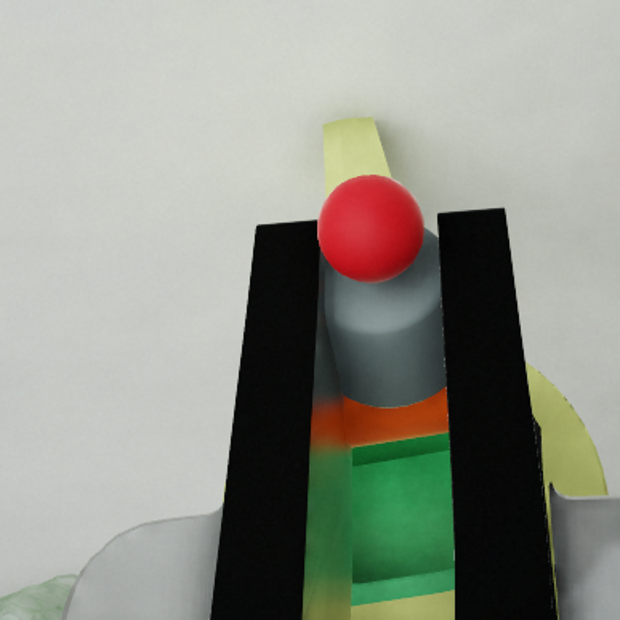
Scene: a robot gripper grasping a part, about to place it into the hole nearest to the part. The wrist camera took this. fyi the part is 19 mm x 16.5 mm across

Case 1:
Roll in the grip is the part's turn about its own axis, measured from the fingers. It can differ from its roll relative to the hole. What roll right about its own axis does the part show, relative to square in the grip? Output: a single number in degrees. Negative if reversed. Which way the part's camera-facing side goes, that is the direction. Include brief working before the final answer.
Across its leading end, its midline runs from (321,394) to (481,368)
Square in the fingers, that would run from (321,387) to (482,375)
So it's rolled about 6° right
=> 6

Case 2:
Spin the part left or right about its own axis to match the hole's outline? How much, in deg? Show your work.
Across its leading end, its midline runs from (321,394) to (481,368)
Matched to the hole, that would run from (321,397) to (480,366)
So it's rolled about 2° left
=> right, 2°

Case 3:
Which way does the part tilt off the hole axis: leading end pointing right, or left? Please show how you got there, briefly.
Leading end at (401,381)
30 mm back along its center line: (364,197)
If it were straight, that would be at (382,196)
The difference has a component of 18.1 px left
At about 11.18 px/mm, that's 18.1 / 11.18 = 1.6 mm
Its tail end leans asin(1.6 / 30) = 3° that way, so its leading end points right
=> right

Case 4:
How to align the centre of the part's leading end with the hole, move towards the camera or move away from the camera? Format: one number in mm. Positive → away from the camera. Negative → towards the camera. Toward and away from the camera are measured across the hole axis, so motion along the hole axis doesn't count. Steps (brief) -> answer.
Leading end at (401,381), hole at (412,486)
Gap along the axis ≈ 23.9 mm
Pushed straight in, it lands at (411,484)
Its miss has a component of 2.7 px away from the camera
Scale that way ≈ 7.58 px/mm
Offset = 2.7 / 7.58 = 0.4 mm
=> -0.4

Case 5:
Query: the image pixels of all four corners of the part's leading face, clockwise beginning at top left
(317,336), (469,312), (495,432), (324,459)

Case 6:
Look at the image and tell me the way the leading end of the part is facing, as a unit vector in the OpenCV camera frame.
[0.13, 0.75, 0.65]

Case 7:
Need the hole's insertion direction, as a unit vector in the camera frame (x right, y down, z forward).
[0.08, 0.75, 0.65]
